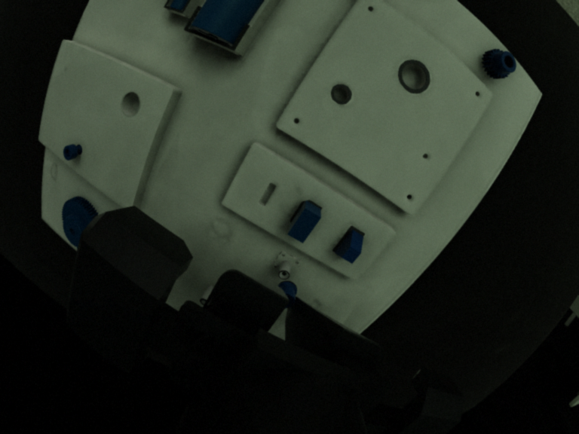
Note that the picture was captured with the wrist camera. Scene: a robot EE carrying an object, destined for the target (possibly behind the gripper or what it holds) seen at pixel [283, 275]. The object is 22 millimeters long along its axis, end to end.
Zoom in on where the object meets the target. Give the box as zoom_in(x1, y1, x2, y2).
zoom_in(230, 230, 330, 330)
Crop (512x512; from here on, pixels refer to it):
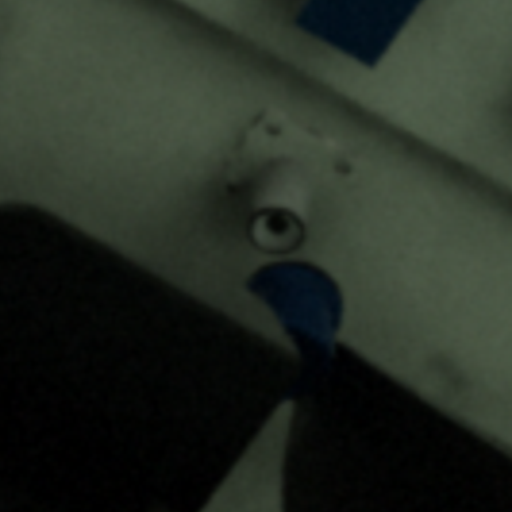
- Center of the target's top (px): (275, 233)
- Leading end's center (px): (292, 301)
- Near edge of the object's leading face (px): (300, 258)
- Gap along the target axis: 9 mm
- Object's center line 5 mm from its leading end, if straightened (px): (288, 323)
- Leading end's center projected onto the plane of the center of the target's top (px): (298, 265)
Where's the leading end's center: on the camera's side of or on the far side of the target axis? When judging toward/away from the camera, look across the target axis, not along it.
Far side
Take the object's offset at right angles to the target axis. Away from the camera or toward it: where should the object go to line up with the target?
Toward it
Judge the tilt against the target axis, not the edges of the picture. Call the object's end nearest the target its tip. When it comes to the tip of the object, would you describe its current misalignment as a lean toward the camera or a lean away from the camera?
Away
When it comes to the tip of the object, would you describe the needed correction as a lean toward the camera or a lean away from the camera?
Toward
